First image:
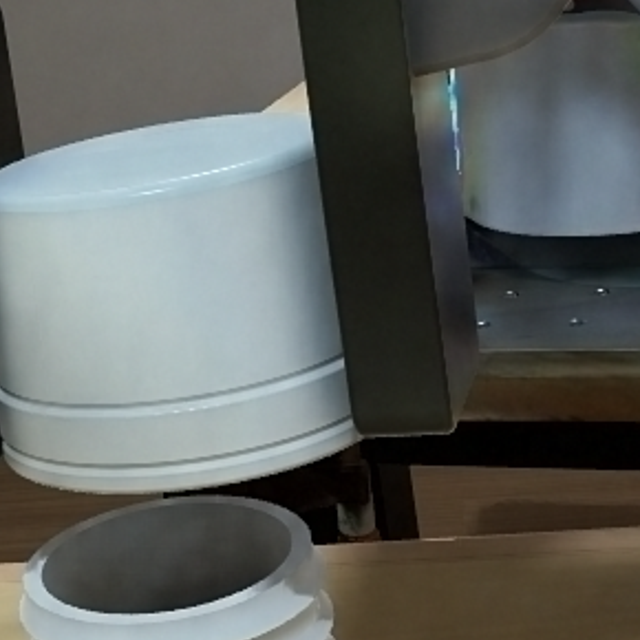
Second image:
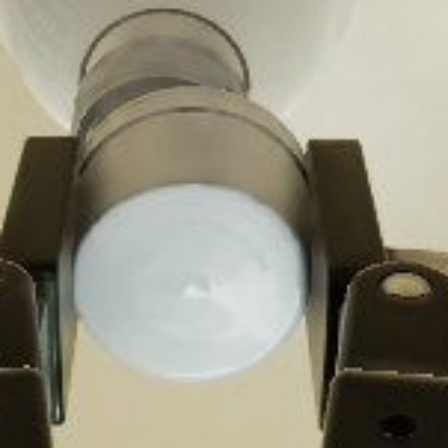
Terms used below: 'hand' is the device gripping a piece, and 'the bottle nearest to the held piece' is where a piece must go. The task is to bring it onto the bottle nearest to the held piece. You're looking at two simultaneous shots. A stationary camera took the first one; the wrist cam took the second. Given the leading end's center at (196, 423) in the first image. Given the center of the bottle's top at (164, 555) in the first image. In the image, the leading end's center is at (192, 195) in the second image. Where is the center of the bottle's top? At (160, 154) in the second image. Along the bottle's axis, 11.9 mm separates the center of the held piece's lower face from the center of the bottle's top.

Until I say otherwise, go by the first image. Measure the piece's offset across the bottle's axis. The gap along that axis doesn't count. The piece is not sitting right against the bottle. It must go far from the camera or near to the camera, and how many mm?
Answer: Far from the camera, by 0.9 mm.

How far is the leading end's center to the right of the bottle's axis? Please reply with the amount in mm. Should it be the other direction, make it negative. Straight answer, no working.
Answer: 4.7

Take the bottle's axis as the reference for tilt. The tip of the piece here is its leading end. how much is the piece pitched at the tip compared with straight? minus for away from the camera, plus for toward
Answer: +3°
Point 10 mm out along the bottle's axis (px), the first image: (144, 449)
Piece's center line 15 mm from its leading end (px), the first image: (168, 250)
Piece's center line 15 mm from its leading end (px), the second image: (191, 253)
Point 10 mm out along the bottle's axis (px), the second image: (158, 191)
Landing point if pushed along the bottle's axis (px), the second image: (193, 151)
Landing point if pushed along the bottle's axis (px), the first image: (219, 550)
